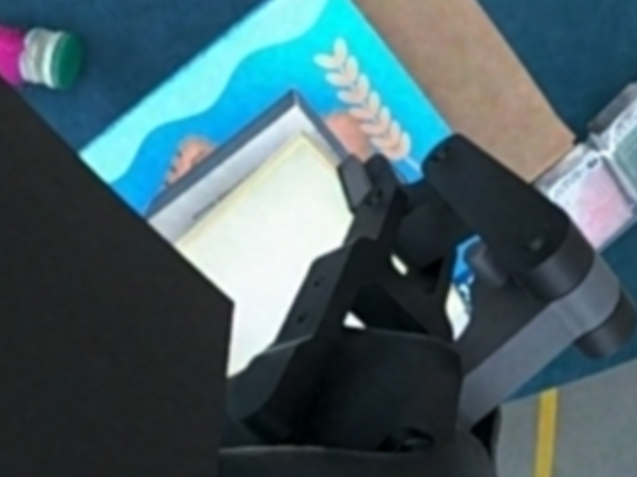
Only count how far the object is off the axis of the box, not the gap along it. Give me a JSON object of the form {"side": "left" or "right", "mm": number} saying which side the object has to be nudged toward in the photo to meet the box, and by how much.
{"side": "right", "mm": 5.9}

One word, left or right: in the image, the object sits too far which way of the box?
left

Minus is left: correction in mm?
5.9 mm

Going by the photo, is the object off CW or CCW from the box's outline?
It's off 4.6° CCW.

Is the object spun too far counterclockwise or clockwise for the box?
Counterclockwise

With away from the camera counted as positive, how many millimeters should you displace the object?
6.3 mm

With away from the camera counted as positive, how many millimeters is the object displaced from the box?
-6.3 mm

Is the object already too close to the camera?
Yes
